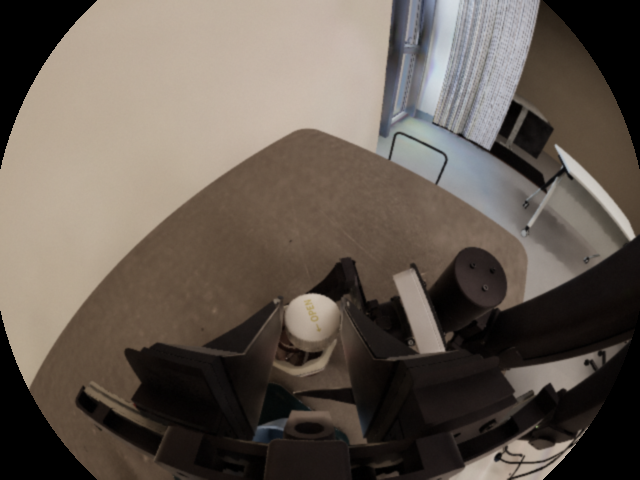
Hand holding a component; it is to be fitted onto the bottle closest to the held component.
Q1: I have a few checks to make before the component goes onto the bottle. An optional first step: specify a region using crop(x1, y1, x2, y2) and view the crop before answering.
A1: crop(230, 280, 360, 410)
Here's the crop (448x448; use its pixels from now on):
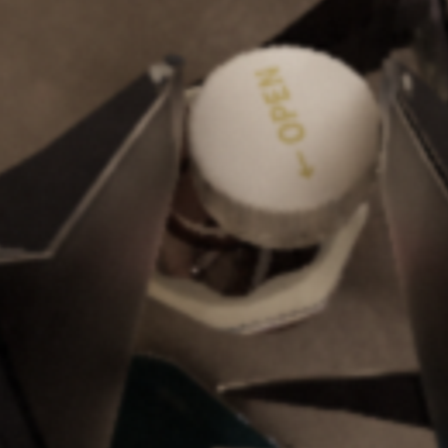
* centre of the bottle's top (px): (215, 161)
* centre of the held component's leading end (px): (284, 166)
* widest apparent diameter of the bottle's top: 134 px
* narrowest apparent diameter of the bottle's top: 128 px
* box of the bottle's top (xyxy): [148, 97, 282, 226]
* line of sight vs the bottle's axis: 14°
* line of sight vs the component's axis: 26°
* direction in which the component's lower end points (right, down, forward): [-0.03, 0.75, 0.66]
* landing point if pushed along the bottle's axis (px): (285, 179)
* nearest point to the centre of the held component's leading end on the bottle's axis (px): (209, 147)
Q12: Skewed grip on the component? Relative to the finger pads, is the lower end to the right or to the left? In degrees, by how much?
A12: 0°
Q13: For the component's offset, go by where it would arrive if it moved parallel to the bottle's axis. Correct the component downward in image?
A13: No
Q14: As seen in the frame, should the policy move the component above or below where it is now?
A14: Above
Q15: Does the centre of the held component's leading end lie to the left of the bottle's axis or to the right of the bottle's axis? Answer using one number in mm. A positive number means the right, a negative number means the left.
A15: +13
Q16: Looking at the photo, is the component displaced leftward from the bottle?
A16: No
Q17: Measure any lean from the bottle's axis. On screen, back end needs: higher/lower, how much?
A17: Lower, 14°
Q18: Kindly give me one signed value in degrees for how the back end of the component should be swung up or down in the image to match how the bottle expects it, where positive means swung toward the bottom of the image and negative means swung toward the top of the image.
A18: +14°
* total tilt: 14°
